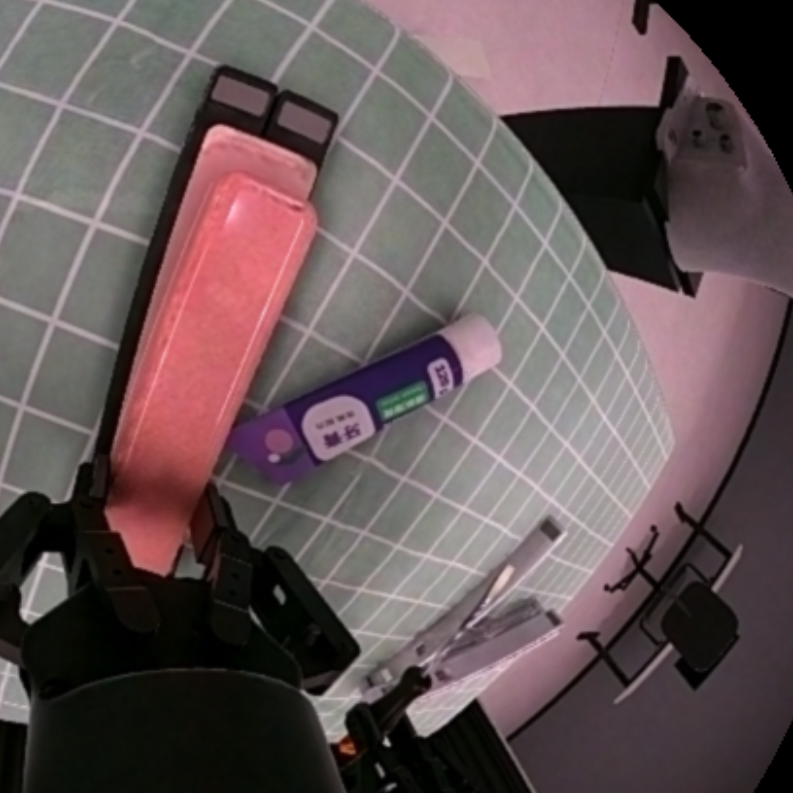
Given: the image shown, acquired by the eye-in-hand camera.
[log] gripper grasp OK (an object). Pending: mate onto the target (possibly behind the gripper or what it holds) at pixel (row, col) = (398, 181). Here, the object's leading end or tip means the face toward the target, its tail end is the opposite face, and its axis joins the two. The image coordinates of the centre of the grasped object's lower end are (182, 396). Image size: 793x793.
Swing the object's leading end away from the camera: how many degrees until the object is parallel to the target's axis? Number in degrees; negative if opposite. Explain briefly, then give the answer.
If it were straight, the object would be seen about 22° from end-on
It's seen about 20° from end-on
Its tail end leans 22 - 20 = 2° closer to the camera, so its leading end points farther from the camera
Answer: -2

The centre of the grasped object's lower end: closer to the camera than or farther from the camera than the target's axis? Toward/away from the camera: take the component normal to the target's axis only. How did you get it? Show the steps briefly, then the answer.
Leading end at (182, 396), target at (181, 398)
Gap along the axis ≈ 4.9 mm
Pushed straight on, it lands at (181, 392)
Its miss has a component of 5.6 px closer to the camera
Scale that way ≈ 2.03 px/mm
Offset = 5.6 / 2.03 = 2.8 mm
Answer: closer

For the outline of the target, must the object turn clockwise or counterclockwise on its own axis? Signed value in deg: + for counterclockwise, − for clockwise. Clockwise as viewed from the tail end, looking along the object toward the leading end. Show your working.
Across its leading end, its midline runs from (134, 381) to (229, 411)
Matched to the target, that would run from (133, 385) to (230, 408)
So it's rolled about 4° clockwise
Answer: +4
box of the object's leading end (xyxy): [81, 166, 315, 569]
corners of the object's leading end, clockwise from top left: (218, 166), (315, 210), (162, 569), (81, 552)
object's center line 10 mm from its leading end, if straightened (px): (185, 405)
